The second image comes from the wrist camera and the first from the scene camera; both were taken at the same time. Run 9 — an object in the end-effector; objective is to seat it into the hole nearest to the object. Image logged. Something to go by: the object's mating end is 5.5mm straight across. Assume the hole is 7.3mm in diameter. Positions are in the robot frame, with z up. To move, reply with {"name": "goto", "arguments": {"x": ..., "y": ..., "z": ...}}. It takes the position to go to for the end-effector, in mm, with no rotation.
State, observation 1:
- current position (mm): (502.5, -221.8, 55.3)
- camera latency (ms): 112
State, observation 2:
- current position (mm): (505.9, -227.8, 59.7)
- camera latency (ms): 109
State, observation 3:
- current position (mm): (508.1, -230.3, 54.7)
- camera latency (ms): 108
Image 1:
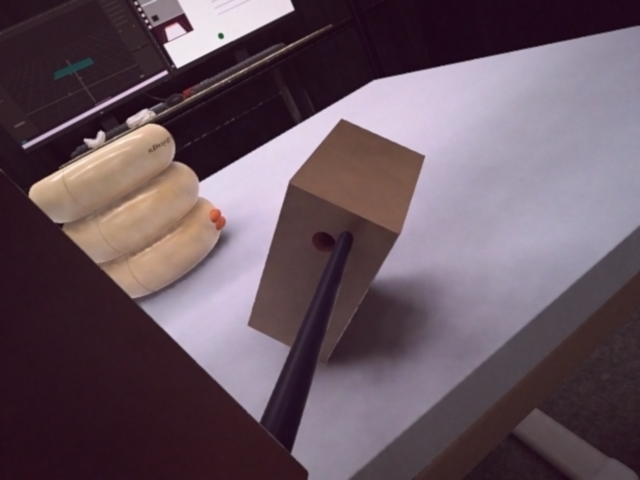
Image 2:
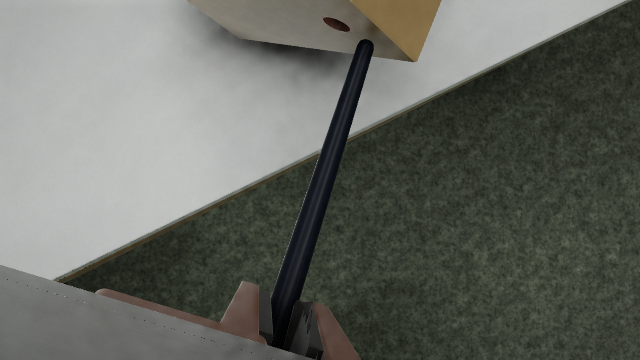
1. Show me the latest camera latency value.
108 ms
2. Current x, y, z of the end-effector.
(508.1, -230.3, 54.7)
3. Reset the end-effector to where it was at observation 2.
{"name": "goto", "arguments": {"x": 505.9, "y": -227.8, "z": 59.7}}
